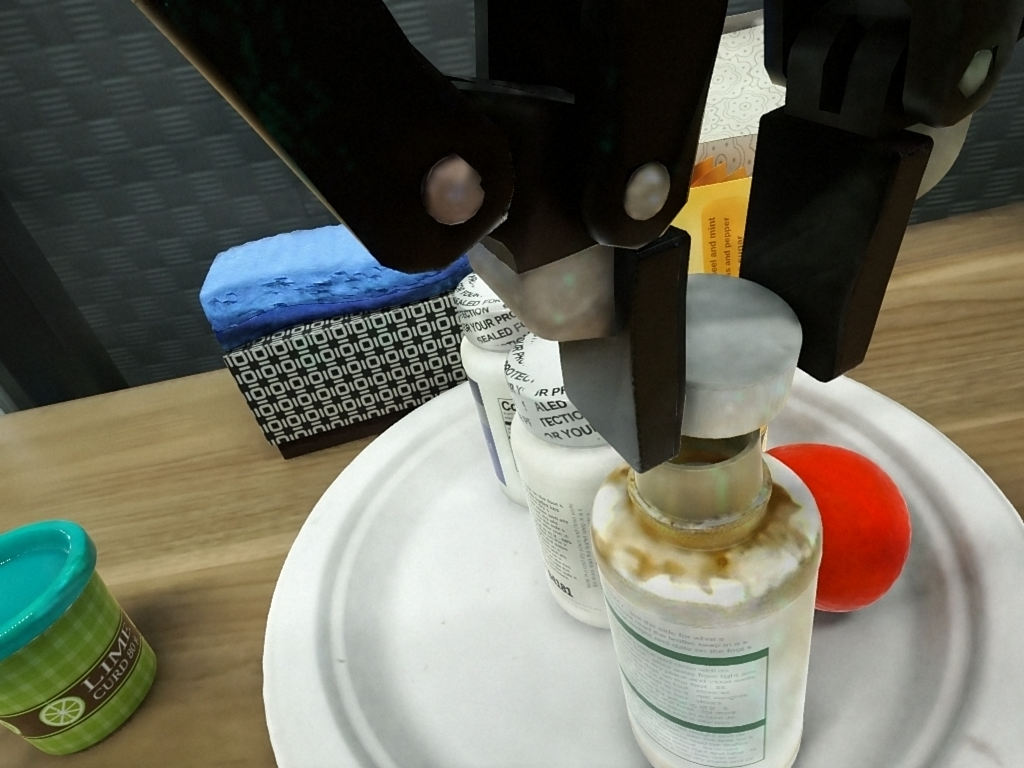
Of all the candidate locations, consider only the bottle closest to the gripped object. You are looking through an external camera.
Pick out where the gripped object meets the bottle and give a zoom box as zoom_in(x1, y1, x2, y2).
zoom_in(550, 280, 830, 560)
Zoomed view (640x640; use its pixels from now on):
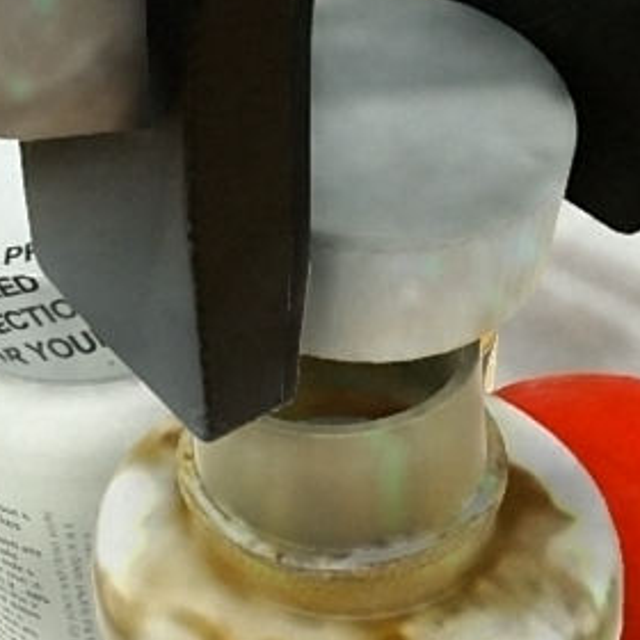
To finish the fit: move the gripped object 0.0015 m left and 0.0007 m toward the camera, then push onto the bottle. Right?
No. Swing the gripped object's top 8 degrees left and 11 degrees away from the camera, pivoting on its leading end. Then make that move, and guide it straight on.
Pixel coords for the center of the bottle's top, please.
(329, 337)
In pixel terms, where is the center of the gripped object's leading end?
(345, 219)
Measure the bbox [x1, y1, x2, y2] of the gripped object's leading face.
[154, 97, 548, 366]
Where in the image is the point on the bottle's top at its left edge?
(184, 341)
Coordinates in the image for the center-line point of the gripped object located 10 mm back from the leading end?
(361, 113)
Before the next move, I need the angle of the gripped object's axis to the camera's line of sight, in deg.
45
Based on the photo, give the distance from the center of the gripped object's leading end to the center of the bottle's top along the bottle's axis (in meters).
0.0103
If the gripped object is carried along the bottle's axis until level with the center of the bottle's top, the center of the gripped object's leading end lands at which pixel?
(350, 331)
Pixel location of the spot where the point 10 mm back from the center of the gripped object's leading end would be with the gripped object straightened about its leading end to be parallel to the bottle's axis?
(339, 97)
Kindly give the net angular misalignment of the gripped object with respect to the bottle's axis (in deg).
13
